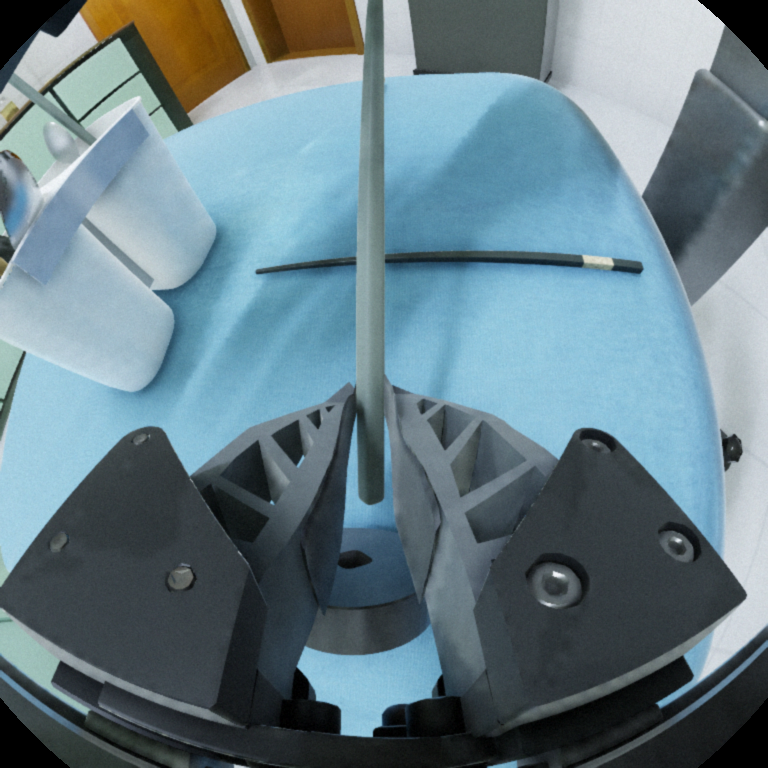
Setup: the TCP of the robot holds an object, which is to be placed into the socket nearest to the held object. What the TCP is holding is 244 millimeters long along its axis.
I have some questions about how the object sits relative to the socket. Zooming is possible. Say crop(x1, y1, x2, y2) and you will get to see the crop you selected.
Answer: crop(280, 430, 470, 620)
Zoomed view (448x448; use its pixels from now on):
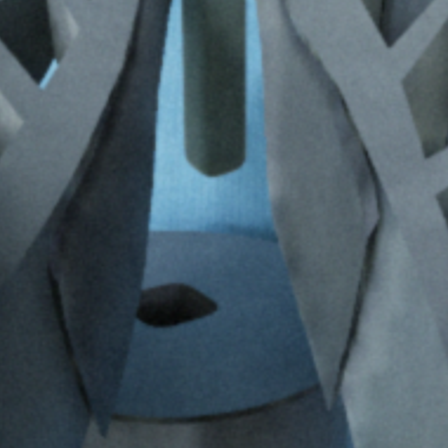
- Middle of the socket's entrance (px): [168, 304]
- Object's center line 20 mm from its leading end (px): [214, 24]
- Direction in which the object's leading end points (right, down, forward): [0.00, 0.98, 0.19]
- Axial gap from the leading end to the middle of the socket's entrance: 22 mm
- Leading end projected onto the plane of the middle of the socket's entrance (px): [215, 314]
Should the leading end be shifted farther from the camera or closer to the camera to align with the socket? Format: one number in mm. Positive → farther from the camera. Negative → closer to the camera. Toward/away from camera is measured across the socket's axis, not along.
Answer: 3
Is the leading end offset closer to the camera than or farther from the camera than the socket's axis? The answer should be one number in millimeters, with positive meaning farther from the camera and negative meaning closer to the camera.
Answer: -3
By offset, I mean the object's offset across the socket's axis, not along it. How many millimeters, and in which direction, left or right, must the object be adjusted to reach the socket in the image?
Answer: 7 mm, left
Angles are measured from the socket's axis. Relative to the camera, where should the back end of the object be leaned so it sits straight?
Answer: Away from the camera
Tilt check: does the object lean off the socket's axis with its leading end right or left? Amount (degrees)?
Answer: Right, 1 degree
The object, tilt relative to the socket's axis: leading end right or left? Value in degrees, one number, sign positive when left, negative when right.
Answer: -1
